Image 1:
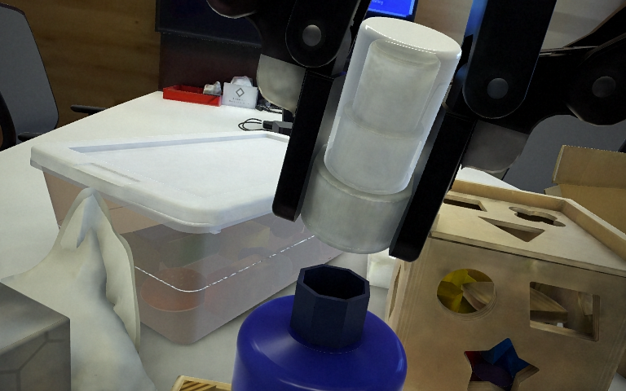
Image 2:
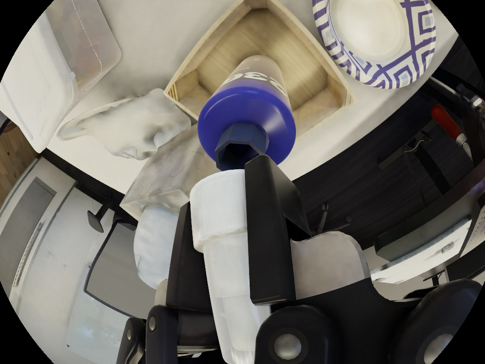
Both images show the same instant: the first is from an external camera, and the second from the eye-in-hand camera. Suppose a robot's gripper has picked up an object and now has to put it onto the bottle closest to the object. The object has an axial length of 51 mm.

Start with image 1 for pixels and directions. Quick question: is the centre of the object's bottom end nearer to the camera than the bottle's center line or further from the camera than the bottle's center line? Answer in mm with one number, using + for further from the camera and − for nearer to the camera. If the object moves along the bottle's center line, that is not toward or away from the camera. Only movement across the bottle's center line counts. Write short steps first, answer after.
Image 1: leading end at [349, 218], bottle at [333, 281]
Image 2: leading end at [231, 194], bottle at [239, 161]
Let g be the gap along the axis, d the offset away from image 1's camera, and s the offset to the right in image 1
s ≈ 1.0 mm
In image 1 it looks 17.7 mm out along the axis: 0.89 g + 0.45 d = 17.7
In image 2 it looks -0.4 mm across the axis (right is positive): -0.8 d + 0.61 s = -0.4
Solving: g = 19.2 mm, d = 1.3 mm
So: 1.3
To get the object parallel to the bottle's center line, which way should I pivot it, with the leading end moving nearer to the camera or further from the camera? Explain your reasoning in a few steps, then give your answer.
If it were straight, the object would be seen about 72° from end-on
It's seen about 53° from end-on
Its tail end leans 72 - 53 = 19° nearer to the camera, so its leading end points further from the camera
So: nearer
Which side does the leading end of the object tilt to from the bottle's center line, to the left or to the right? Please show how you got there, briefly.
Leading end at [349, 218]
50 mm back along its center line: [410, 38]
If it were straight, that would be at [384, 27]
The difference has a component of 24.9 px to the right
At about 4.45 px/mm, that's 24.9 / 4.45 = 5.6 mm
Its tail end leans asin(5.6 / 50) = 6° that way, so its leading end points to the left
So: left
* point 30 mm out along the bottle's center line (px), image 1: [352, 181]
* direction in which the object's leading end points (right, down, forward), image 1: [-0.21, 0.78, 0.59]
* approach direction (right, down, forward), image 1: [-0.15, 0.95, 0.28]
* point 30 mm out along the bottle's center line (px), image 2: [226, 225]
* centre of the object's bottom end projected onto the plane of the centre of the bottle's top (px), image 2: [239, 158]
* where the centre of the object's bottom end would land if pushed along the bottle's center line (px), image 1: [337, 280]
